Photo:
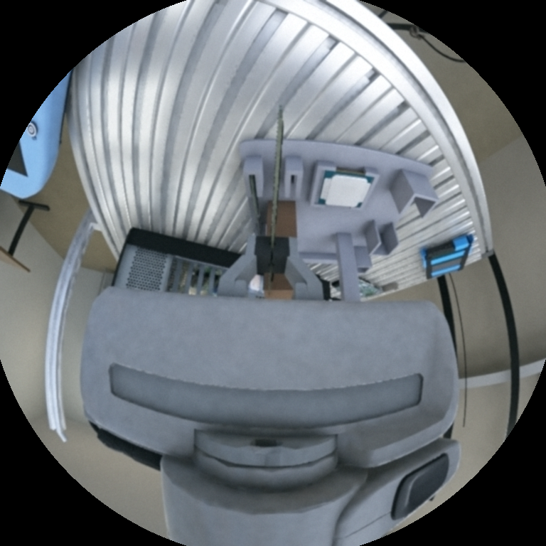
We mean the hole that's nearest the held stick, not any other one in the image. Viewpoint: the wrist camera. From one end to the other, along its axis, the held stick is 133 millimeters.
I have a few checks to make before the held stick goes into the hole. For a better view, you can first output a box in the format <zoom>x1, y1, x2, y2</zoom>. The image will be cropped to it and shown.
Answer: <zoom>180, 120, 370, 310</zoom>
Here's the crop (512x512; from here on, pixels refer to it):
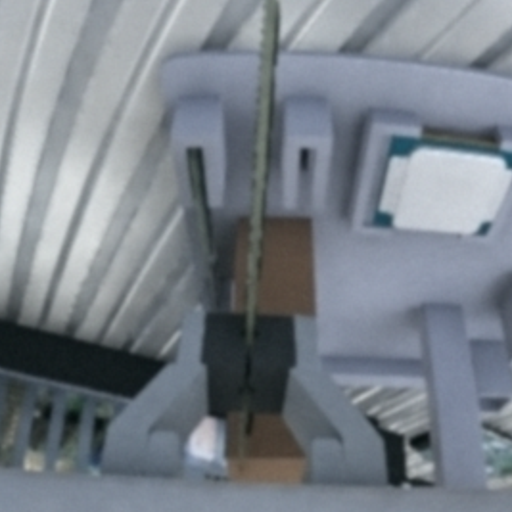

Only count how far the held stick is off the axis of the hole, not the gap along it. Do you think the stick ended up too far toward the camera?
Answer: Yes

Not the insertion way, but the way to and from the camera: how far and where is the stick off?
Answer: 17 mm too close to the camera

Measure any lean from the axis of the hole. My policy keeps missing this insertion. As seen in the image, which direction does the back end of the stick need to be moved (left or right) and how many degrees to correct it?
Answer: Left, 4 degrees

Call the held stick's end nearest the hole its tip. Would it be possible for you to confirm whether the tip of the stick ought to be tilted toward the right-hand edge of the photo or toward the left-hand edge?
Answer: It ought to be tilted toward the right-hand edge.

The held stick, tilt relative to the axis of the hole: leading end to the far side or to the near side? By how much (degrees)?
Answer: Near side, 9°

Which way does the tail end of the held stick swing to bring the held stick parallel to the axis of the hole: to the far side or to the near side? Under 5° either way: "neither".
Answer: Near side
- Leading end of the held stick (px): (242, 428)
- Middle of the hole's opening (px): (249, 392)
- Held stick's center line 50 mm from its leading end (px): (248, 327)
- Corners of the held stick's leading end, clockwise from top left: (242, 389), (246, 389), (242, 470), (238, 470)
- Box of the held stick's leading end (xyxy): [238, 389, 246, 470]
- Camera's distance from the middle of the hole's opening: 18.8 cm
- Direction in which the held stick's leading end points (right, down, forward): [-0.04, 0.52, 0.85]
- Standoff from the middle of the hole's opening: 10 mm
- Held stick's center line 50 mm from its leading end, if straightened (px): (236, 353)
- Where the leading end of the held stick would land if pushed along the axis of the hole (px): (243, 438)
